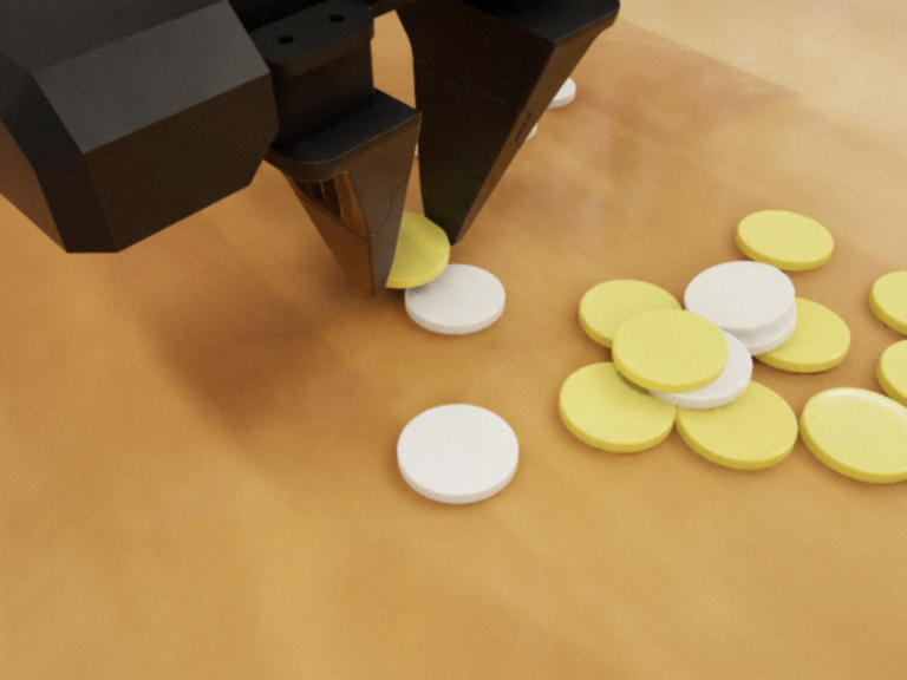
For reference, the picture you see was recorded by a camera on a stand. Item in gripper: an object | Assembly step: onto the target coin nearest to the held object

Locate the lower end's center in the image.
[399, 253]
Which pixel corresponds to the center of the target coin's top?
[454, 292]
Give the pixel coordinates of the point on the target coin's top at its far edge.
[452, 263]
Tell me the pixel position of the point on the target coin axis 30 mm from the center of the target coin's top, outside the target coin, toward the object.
[454, 202]
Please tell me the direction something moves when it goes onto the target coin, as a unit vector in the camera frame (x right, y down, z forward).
[0.00, 0.75, 0.66]
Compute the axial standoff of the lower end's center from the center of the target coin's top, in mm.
7
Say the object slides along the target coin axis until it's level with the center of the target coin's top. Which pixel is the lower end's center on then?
[400, 274]
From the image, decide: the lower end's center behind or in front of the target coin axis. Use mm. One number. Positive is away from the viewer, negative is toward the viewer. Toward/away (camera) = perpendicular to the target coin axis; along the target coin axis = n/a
9
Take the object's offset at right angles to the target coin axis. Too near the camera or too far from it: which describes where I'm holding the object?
Too far from it.
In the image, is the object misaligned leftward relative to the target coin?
Yes
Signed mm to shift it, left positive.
-15 mm
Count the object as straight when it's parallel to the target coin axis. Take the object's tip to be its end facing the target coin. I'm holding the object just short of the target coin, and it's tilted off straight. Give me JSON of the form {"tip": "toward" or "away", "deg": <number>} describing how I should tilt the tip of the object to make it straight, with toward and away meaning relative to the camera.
{"tip": "toward", "deg": 9}
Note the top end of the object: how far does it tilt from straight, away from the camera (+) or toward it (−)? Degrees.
-9°
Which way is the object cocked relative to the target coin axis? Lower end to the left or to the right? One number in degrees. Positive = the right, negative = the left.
-4
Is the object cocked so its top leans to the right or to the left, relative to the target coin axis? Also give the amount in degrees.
4° right
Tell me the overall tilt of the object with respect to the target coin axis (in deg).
9
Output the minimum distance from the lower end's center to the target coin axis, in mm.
18
